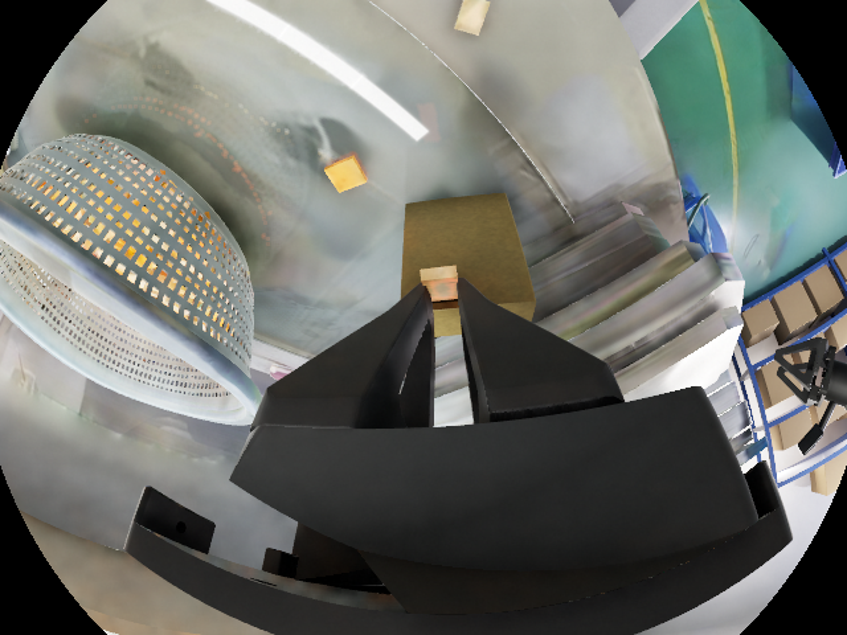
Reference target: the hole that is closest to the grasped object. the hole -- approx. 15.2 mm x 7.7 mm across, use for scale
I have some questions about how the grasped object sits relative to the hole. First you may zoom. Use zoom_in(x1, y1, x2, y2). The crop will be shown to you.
zoom_in(380, 200, 520, 340)
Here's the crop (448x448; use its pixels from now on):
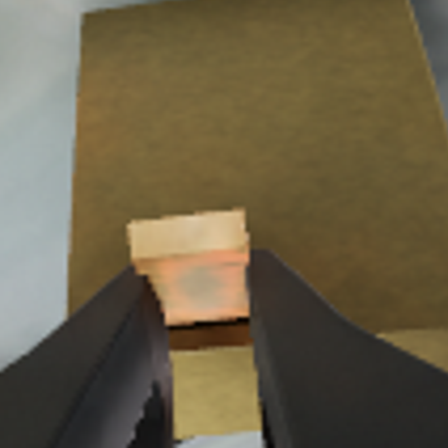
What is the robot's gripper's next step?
Swing the grasped object's tail end 21° further from the camera, pivoting on its leading end. Move the grasped object 0.23 cm further from the camera. Then guide it straight in.
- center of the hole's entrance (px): (211, 302)
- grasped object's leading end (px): (209, 305)
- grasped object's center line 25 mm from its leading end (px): (190, 244)
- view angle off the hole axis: 36°
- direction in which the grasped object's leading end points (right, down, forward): [0.15, 0.18, 0.97]
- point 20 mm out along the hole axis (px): (191, 201)
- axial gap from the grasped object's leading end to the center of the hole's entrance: 0.27 cm
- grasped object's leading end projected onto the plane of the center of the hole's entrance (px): (211, 317)
